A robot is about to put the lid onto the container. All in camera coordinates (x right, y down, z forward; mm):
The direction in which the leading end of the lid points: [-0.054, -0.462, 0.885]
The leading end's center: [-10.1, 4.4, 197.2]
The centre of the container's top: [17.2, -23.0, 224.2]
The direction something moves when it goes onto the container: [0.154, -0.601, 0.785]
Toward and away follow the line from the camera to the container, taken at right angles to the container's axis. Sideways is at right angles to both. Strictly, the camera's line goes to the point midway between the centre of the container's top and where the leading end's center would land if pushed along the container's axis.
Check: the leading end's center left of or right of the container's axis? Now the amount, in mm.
19.7 mm left
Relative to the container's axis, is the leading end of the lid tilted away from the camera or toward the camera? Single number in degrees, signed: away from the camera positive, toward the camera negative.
12
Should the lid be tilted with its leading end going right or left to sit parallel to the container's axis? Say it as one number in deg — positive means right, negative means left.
10
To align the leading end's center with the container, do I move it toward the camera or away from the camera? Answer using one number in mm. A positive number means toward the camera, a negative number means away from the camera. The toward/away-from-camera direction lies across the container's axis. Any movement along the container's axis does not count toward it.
9.3
